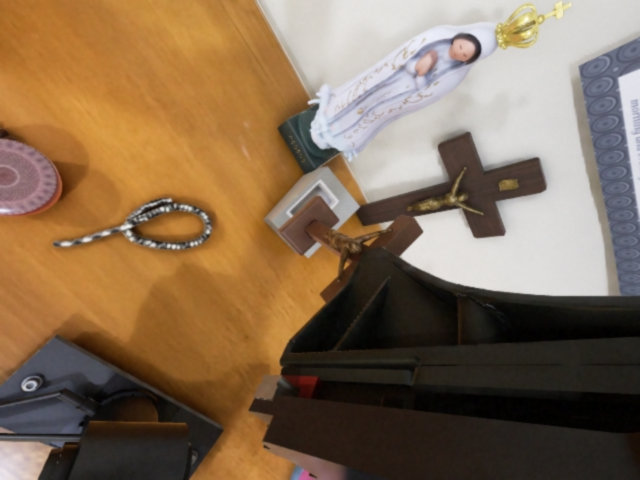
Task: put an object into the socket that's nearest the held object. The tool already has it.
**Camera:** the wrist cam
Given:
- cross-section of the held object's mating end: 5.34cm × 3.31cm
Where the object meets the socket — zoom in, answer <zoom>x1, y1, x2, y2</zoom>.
<zoom>240, 130, 430, 320</zoom>
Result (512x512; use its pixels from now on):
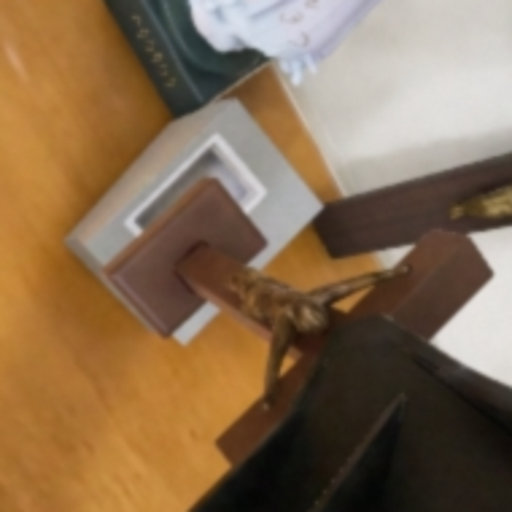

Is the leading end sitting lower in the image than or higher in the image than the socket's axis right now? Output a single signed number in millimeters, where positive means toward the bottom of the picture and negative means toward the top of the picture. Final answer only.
10.8

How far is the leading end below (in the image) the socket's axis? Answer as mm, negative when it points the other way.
10.8

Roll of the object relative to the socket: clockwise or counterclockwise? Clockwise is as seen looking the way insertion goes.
Clockwise

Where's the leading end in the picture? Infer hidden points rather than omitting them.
(180, 254)

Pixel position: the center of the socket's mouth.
(197, 207)

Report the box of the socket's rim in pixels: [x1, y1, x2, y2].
[132, 141, 259, 271]

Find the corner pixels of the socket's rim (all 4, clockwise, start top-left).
(132, 220), (214, 141), (259, 194), (180, 271)

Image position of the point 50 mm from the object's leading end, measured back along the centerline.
(222, 274)

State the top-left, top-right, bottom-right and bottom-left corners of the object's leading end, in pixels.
(98, 270), (205, 174), (257, 240), (156, 333)

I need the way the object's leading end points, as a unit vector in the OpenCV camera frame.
[-0.31, -0.18, 0.93]

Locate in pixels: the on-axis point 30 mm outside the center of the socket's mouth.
(216, 212)

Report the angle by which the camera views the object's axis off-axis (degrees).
16.9°

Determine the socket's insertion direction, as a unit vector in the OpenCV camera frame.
[-0.30, -0.19, 0.93]

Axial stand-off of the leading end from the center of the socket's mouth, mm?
Hard to tell at this size: probably 77 to 114 mm. A closer look would settle it.

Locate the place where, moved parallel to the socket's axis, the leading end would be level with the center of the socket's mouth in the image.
(137, 231)
